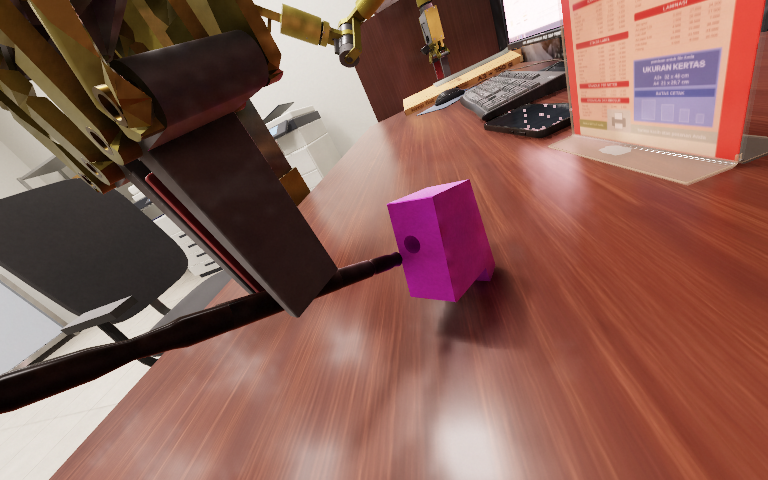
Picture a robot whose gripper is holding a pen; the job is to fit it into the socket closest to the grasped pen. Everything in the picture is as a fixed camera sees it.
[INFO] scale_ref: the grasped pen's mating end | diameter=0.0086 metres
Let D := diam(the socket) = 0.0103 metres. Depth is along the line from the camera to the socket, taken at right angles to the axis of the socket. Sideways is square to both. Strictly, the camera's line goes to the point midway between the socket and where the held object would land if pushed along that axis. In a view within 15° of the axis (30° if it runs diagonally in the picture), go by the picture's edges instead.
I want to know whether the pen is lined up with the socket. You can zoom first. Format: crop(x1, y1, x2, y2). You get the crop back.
crop(350, 210, 450, 310)
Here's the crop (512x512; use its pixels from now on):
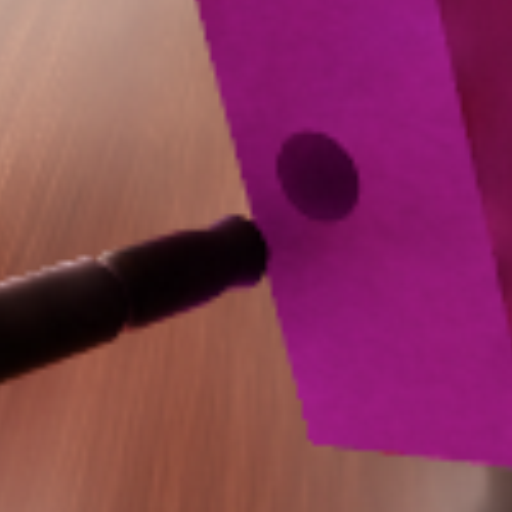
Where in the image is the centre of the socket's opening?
[317, 177]
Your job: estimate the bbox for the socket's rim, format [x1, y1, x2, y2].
[276, 130, 359, 222]
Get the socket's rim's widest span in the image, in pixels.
98
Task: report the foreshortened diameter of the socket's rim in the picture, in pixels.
75
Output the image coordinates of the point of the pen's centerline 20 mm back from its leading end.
[120, 292]
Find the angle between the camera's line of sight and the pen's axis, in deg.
40
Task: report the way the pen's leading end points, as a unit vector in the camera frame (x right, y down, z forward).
[0.64, -0.16, 0.75]
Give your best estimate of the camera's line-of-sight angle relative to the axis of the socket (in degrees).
40
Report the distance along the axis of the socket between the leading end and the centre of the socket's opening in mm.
3.4 mm
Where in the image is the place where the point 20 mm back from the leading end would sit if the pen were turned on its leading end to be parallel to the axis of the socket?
[126, 328]
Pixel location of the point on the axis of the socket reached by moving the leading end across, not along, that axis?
[299, 188]
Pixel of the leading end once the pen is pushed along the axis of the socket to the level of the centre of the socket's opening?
[261, 237]
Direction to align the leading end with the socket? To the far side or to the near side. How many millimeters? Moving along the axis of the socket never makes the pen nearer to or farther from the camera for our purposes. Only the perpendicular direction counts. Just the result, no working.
11.5 mm to the near side
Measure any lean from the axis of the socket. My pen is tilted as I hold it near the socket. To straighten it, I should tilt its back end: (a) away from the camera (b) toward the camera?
a
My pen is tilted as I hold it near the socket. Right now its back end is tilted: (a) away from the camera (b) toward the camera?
b
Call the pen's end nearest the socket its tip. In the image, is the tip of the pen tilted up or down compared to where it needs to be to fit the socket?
down
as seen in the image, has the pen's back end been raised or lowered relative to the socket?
it's been raised.
